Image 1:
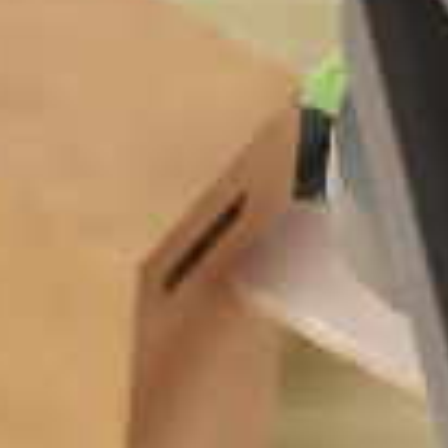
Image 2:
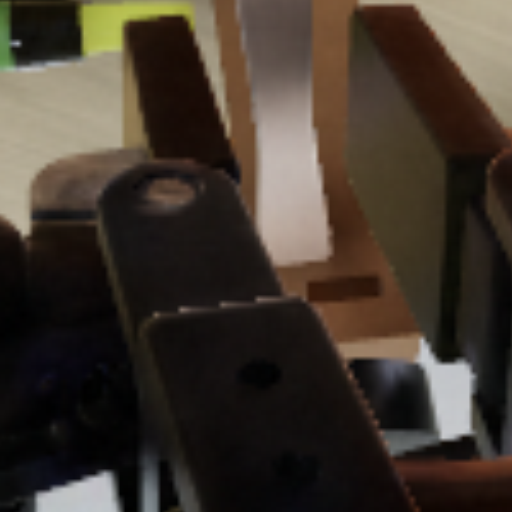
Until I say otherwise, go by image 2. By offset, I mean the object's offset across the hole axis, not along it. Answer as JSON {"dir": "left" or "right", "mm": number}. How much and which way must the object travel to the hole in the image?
{"dir": "right", "mm": 7.6}
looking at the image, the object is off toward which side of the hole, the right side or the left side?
the left side
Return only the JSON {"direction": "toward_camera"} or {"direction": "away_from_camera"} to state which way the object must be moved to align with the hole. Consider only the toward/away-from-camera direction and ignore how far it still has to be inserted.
{"direction": "toward_camera"}
